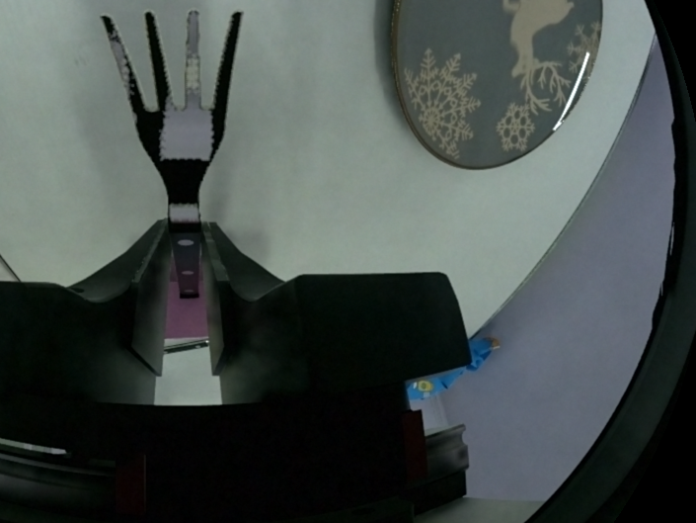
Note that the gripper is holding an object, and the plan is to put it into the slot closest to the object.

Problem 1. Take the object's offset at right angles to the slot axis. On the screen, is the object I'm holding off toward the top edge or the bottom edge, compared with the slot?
top
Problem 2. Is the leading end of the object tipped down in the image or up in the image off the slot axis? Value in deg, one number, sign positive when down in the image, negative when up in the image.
4
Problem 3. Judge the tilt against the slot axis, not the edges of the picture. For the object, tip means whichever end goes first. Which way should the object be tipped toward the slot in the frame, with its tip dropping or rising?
rising
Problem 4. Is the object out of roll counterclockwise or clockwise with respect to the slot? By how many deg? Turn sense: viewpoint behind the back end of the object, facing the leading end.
2° clockwise
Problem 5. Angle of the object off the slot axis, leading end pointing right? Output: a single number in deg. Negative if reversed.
0
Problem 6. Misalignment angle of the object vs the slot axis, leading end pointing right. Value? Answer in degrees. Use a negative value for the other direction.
0
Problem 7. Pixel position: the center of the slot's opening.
(188, 293)
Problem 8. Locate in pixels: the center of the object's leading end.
(189, 290)
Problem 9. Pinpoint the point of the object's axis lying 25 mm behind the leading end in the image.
(188, 282)
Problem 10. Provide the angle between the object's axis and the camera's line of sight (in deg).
12
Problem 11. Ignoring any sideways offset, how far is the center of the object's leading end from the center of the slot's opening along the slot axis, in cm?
Unclear when looking along the axis: roughly 0.00 to 0.90 cm. A side view would help.
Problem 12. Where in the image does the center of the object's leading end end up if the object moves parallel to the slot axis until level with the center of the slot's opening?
(189, 290)
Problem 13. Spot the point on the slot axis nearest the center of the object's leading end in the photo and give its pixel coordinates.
(188, 293)
